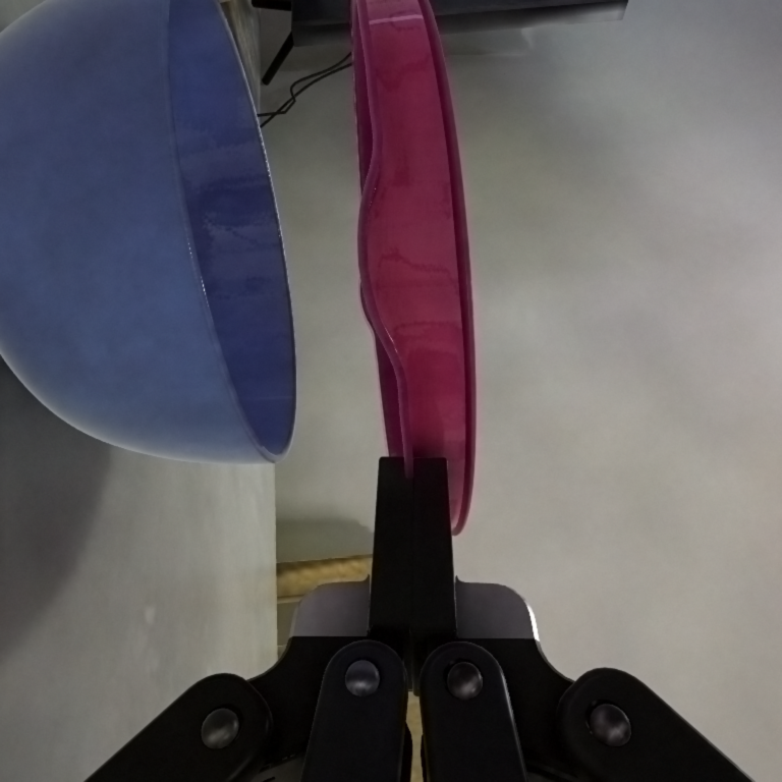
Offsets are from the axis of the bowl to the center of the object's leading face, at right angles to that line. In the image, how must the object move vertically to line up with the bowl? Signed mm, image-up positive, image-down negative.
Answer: +20.1 mm
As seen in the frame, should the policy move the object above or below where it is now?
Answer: Above
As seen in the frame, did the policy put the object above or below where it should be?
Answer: Below
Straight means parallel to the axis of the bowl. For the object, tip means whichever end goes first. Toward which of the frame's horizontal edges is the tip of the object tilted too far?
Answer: Toward the top edge
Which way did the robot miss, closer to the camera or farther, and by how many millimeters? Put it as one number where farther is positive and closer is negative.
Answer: -9.1 mm
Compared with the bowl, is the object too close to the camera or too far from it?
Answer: Too close
